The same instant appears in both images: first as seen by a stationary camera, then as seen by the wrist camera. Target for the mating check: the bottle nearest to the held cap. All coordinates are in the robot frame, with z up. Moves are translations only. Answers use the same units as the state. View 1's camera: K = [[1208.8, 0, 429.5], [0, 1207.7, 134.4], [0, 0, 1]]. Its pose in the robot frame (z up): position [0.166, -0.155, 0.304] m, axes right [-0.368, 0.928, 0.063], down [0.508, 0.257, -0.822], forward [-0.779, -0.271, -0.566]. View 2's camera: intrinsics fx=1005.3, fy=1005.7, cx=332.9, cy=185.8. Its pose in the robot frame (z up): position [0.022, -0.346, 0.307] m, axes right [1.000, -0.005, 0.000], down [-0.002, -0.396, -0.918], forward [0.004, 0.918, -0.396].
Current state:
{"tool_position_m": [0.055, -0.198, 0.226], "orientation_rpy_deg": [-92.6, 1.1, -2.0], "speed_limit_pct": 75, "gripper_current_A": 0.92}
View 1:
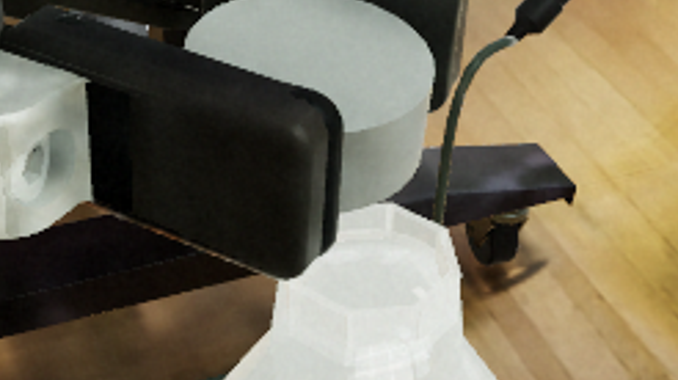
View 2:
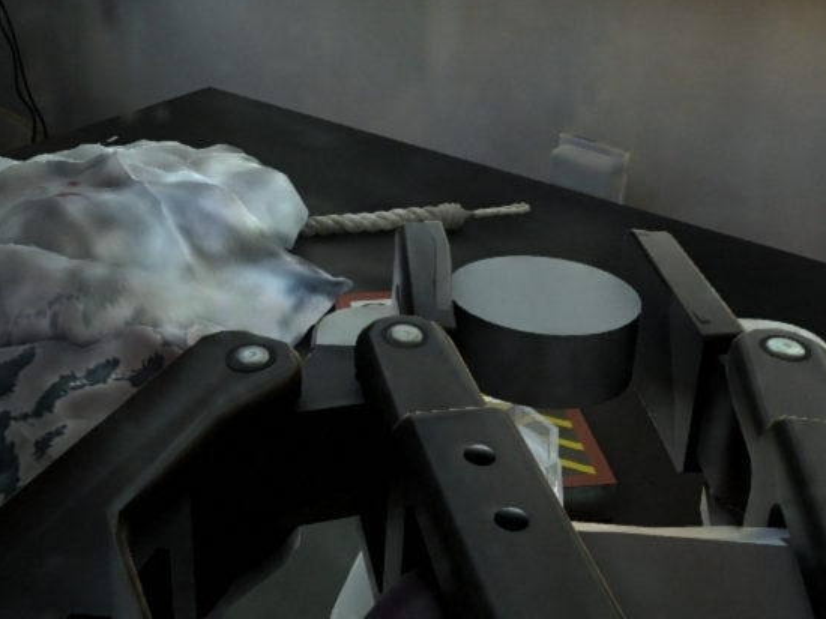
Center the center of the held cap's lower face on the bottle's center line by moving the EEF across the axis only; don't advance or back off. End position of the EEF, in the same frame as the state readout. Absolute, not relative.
[0.050, -0.190, 0.226]
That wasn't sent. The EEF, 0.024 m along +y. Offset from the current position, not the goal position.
[0.000, 0.024, 0.000]
